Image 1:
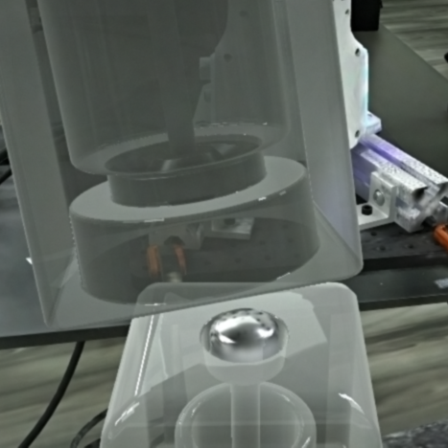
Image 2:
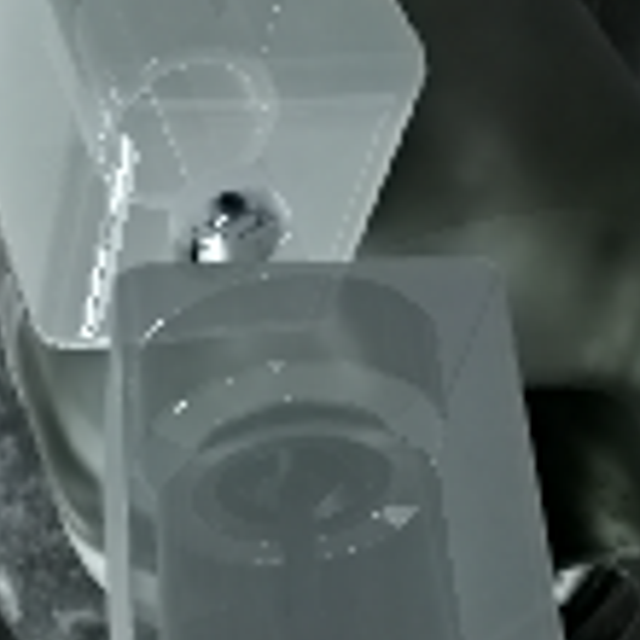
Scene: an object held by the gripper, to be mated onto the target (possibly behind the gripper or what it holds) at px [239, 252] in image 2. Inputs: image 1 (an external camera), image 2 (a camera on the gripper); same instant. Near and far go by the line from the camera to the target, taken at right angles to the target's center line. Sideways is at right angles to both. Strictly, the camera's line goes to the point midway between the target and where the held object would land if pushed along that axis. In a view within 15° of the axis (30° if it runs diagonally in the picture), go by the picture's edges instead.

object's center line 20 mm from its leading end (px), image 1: (182, 142)
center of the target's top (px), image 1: (244, 321)
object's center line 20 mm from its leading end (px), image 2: (294, 503)
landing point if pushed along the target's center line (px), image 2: (246, 291)

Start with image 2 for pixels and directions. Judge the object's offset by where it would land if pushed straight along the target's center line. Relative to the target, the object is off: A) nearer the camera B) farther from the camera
B

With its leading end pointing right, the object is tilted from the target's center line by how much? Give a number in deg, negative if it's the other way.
14

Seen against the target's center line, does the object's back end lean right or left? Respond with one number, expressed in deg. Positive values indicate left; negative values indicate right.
14
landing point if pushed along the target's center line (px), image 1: (204, 331)

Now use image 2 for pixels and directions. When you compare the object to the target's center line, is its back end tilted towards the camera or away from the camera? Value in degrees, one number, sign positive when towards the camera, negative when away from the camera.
-1

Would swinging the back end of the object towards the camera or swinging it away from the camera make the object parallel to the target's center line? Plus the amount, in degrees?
1° towards
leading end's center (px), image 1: (201, 255)
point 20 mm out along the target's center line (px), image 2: (286, 361)
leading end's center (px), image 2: (282, 374)
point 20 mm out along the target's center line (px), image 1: (243, 226)
